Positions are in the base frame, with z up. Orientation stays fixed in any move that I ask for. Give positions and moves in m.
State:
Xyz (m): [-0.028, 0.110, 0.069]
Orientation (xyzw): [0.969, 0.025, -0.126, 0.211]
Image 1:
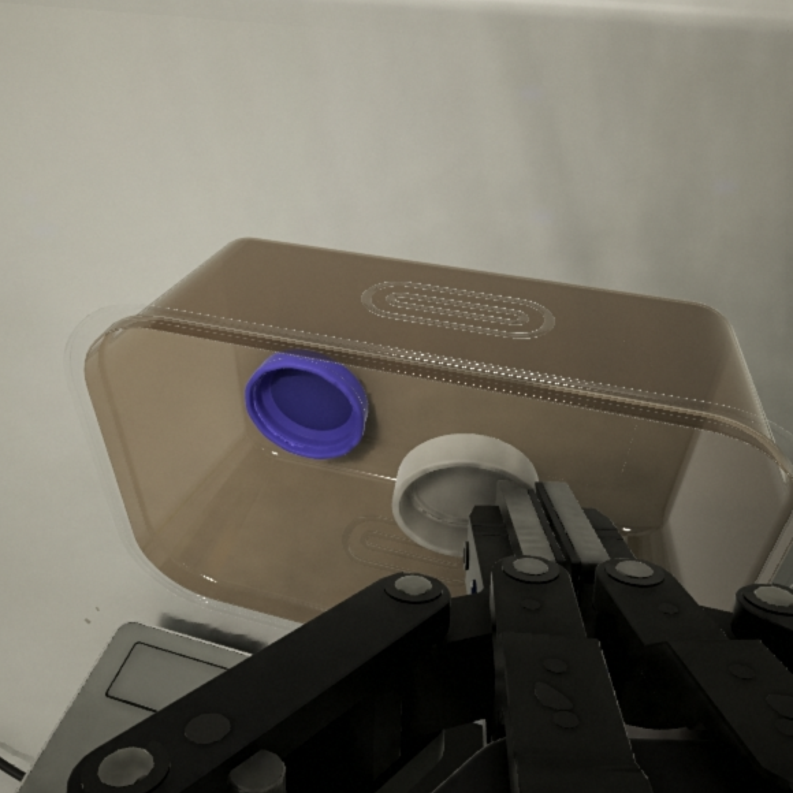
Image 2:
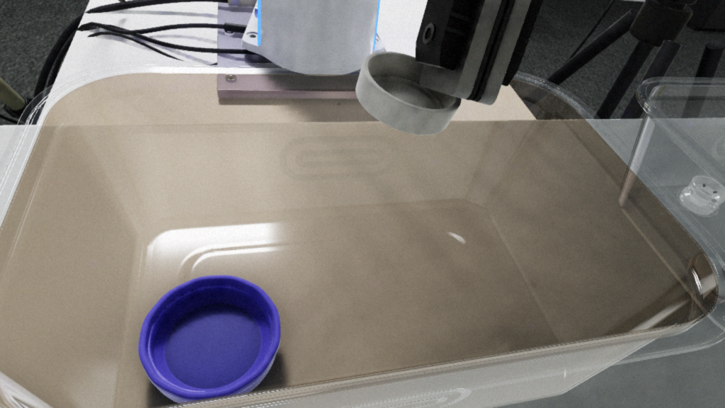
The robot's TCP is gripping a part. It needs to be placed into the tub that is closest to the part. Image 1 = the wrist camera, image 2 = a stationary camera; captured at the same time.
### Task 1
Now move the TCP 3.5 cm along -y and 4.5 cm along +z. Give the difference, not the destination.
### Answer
[0.000, -0.035, 0.045]
